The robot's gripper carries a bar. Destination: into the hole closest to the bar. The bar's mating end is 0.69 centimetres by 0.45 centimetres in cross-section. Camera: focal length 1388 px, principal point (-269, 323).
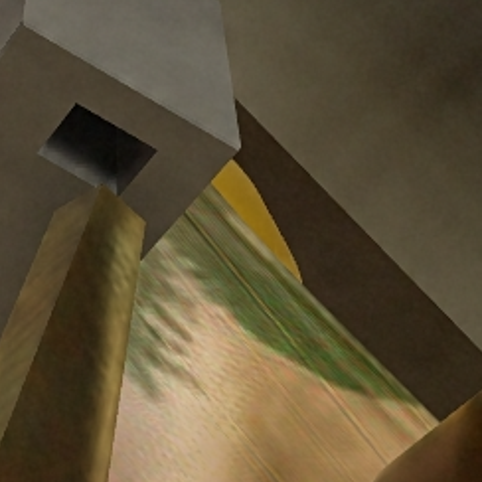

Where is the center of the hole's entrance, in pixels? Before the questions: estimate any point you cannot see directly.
(96, 151)
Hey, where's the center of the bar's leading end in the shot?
(100, 214)
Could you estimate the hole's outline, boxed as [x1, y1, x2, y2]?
[37, 102, 158, 199]
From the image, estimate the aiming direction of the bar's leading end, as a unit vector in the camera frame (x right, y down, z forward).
[0.34, -0.66, 0.67]
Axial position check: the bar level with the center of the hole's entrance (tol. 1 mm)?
no
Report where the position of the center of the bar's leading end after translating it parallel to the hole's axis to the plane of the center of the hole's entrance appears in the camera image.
(102, 120)
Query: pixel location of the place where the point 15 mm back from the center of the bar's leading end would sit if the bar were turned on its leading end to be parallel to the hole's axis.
(98, 332)
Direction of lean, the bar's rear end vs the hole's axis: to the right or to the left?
left
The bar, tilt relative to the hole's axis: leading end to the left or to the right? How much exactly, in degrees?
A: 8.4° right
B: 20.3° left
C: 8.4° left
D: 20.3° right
A
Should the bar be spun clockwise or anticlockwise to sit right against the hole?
anticlockwise
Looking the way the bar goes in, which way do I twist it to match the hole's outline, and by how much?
Counterclockwise, 15.6°
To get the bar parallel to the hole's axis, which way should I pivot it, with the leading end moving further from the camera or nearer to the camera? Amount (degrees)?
7.0° further
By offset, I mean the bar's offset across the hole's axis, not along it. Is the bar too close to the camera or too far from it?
Too close
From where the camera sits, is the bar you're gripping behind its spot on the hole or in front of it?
In front
